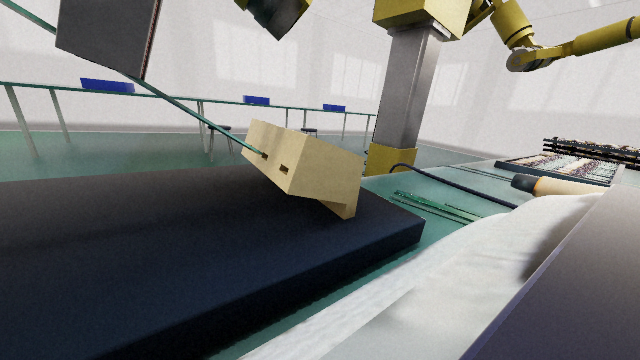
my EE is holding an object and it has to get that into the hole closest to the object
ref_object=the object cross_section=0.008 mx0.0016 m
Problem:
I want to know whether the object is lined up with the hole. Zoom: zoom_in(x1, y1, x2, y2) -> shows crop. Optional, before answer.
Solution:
zoom_in(200, 80, 300, 180)
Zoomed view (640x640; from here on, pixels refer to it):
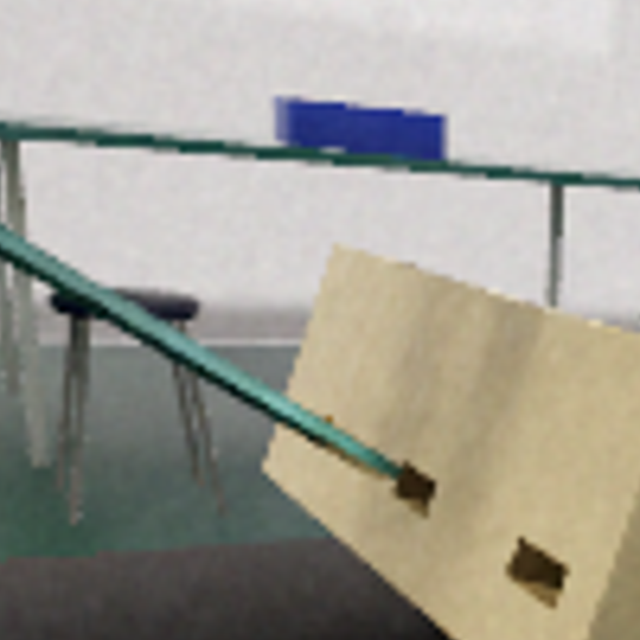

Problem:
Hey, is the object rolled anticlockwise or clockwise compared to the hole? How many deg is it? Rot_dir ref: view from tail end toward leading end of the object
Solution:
Unclear from this view: somewhere between 4° anticlockwise and 44° anticlockwise. I'd look again from closer, or from another side.

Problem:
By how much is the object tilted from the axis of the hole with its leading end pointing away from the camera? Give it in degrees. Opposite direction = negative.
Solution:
1

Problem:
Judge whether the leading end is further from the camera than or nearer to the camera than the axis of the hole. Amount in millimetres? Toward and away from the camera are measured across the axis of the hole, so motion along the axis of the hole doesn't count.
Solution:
Further, 1 mm
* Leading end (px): (386, 472)
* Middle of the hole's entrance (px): (413, 488)
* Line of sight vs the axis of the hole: 67°
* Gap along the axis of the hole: 3 mm
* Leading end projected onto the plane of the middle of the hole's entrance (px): (410, 479)
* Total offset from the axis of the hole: 2 mm
